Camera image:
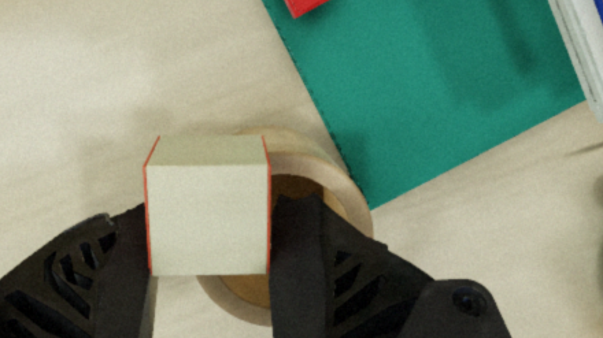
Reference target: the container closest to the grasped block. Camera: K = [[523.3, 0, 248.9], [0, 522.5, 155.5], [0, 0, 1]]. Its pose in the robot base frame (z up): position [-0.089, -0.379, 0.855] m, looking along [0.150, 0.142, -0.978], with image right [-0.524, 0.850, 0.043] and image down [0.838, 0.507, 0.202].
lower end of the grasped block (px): (212, 182)
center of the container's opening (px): (281, 243)
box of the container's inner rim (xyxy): [210, 174, 352, 309]
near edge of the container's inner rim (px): (273, 174)
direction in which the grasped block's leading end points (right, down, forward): [-0.04, -0.29, 0.96]
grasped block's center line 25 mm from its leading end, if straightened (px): (209, 207)
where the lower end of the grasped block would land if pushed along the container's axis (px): (212, 179)
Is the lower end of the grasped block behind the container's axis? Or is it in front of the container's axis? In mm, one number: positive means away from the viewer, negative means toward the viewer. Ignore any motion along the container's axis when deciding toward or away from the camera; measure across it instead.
-23.2
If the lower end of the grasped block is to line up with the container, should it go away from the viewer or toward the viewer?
away
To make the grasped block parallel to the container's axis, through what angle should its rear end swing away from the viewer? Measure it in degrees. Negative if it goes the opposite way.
-5.1
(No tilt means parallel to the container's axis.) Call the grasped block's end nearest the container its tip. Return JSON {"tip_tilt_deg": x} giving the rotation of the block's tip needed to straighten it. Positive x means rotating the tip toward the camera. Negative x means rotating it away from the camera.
{"tip_tilt_deg": -5.1}
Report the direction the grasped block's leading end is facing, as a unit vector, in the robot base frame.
[-0.08, -0.04, -1.00]
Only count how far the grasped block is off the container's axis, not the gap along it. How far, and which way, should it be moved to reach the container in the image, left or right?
18.6 mm right
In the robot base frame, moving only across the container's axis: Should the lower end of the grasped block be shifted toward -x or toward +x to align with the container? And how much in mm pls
+x, 6.5 mm
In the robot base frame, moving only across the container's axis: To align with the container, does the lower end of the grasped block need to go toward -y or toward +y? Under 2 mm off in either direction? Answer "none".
+y
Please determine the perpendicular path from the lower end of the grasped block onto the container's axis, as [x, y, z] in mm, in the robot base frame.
[6.5, 29.0, 0.0]
